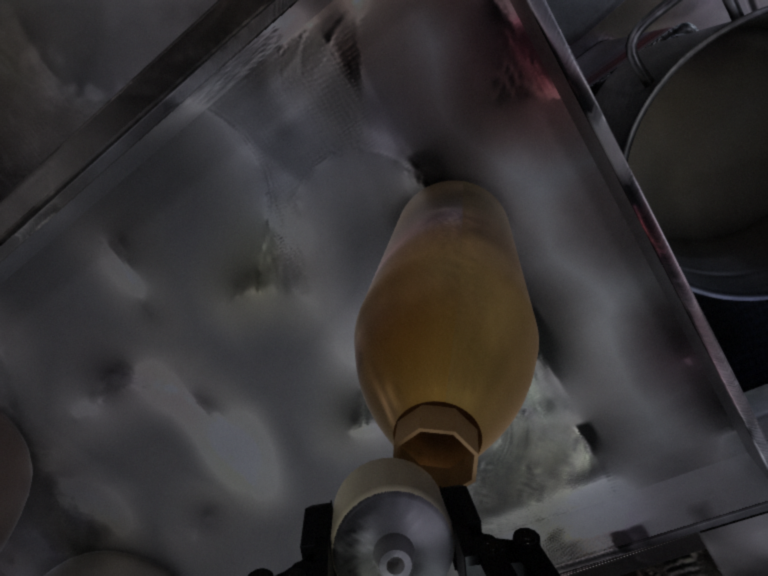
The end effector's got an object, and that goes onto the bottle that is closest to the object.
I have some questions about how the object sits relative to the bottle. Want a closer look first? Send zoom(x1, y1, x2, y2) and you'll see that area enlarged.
zoom(260, 286, 550, 576)
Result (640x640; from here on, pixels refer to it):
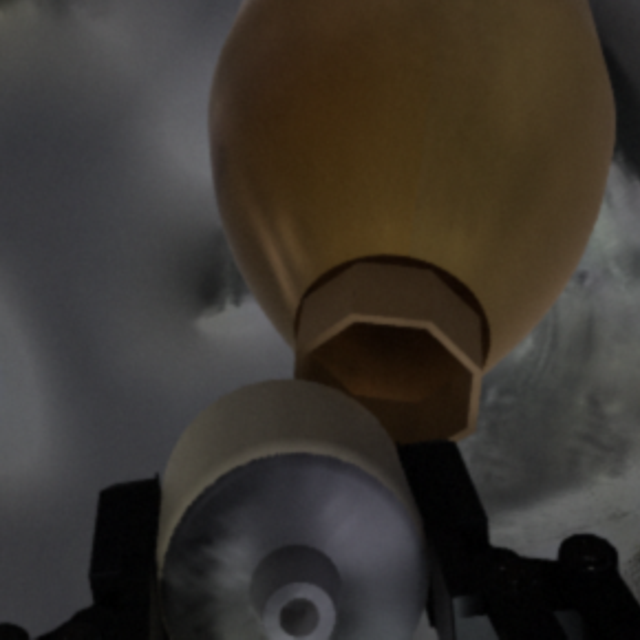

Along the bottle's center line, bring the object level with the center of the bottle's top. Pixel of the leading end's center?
[294, 428]

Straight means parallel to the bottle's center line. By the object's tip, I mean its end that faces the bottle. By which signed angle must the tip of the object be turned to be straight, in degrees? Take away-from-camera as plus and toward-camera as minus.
-22°

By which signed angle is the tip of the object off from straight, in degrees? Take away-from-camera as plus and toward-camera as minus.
+22°

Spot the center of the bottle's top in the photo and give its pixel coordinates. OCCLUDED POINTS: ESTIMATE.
[385, 392]

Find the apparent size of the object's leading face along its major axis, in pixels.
244

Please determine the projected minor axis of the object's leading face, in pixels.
235

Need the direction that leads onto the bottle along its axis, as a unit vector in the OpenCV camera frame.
[0.13, -0.39, 0.91]

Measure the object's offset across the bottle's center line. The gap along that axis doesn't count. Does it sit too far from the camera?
Yes.

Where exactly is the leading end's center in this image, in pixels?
[283, 495]

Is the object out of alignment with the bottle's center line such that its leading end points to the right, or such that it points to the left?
Left

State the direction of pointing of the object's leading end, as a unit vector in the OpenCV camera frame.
[-0.05, -0.03, 1.00]

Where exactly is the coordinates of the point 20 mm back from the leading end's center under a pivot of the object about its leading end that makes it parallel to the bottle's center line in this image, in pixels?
[264, 613]

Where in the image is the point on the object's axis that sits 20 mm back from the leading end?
[292, 567]
